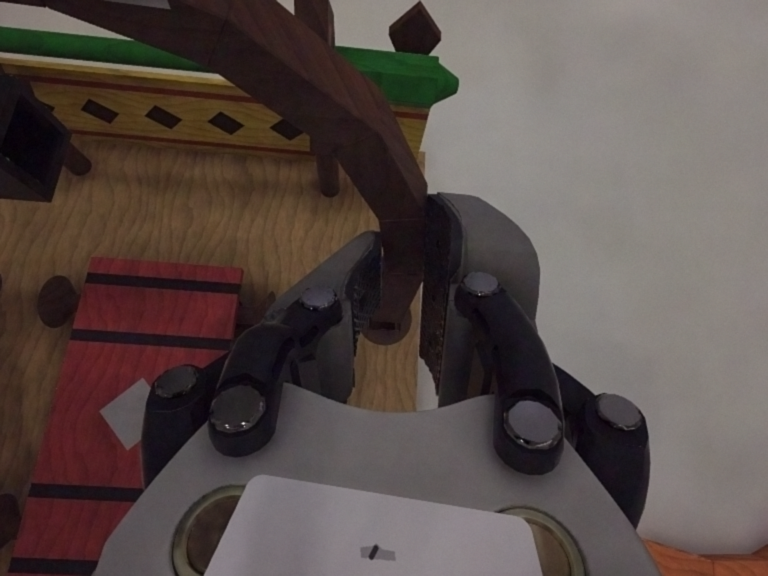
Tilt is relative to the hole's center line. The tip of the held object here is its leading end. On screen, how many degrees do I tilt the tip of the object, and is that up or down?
4°, up
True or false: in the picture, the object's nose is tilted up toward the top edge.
False
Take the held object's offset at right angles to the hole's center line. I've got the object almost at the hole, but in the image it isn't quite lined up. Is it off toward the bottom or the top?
top
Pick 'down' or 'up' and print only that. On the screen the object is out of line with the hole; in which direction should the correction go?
down
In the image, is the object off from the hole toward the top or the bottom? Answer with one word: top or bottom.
top
